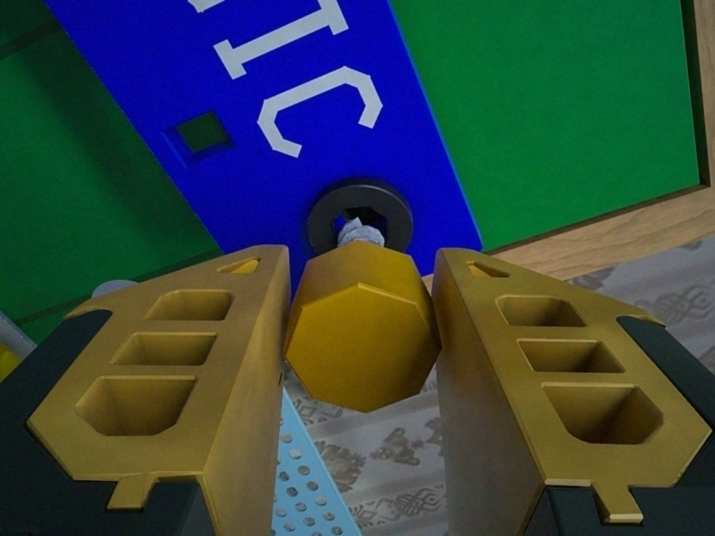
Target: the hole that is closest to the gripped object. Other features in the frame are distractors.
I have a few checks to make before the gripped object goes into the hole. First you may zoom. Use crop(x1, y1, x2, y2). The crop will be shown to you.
crop(240, 170, 460, 390)
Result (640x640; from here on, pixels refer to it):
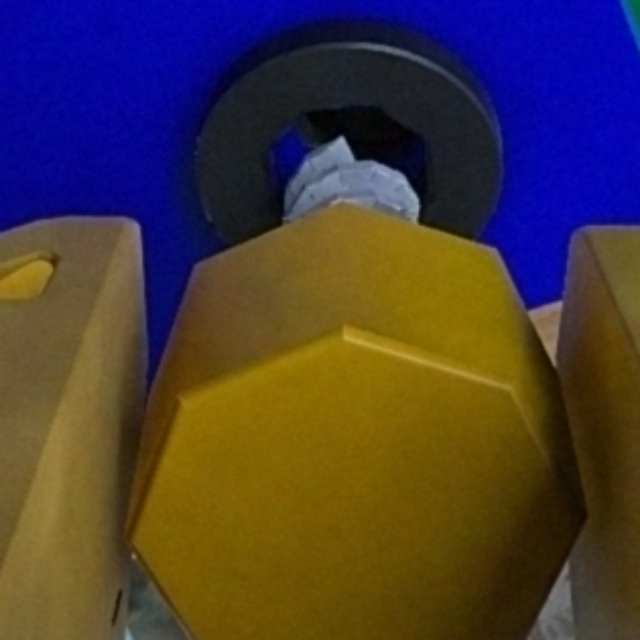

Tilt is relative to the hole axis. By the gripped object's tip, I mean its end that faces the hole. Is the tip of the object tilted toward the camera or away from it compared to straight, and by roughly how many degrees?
Away from the camera, 11°

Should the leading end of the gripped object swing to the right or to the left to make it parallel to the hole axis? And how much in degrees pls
Right, 1°

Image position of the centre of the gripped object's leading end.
(350, 195)

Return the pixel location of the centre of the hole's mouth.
(349, 177)

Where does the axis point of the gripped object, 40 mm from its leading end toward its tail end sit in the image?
(354, 485)

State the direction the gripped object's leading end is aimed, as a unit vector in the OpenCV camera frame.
[0.00, -0.46, 0.89]

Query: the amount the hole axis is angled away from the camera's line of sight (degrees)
36°

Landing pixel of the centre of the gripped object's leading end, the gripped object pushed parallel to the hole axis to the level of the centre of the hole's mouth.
(350, 180)

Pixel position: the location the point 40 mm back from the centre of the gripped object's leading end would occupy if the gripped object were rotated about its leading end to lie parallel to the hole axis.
(344, 587)

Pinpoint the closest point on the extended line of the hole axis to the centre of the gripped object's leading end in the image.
(349, 192)
